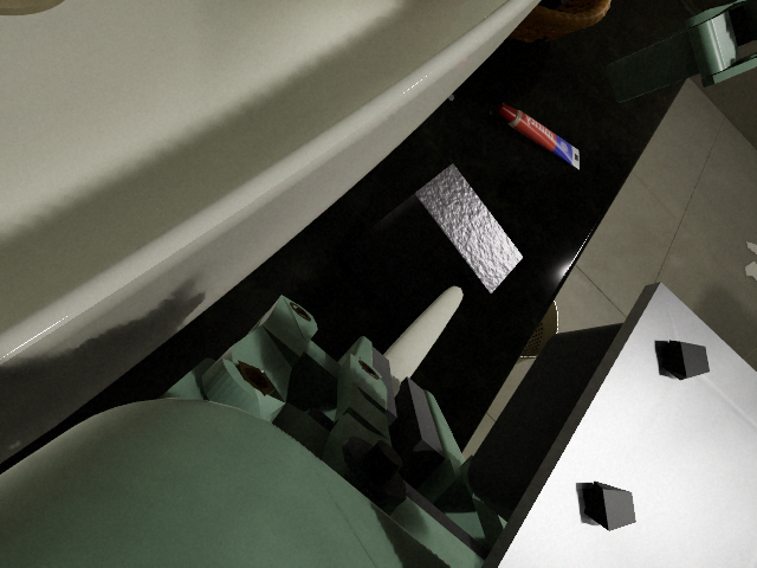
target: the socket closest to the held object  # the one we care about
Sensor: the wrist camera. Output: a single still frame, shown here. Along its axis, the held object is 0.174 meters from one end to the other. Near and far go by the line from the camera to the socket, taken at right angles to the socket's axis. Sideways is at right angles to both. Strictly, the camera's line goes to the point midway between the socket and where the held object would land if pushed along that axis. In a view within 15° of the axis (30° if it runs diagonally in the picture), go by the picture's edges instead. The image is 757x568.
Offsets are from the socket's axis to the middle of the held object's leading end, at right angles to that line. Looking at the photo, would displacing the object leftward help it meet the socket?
Yes
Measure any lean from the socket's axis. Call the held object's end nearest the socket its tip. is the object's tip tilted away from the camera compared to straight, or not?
no
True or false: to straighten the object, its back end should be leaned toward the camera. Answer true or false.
true
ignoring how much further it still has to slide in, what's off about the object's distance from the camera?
it's too close
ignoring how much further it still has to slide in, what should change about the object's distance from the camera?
make it farther
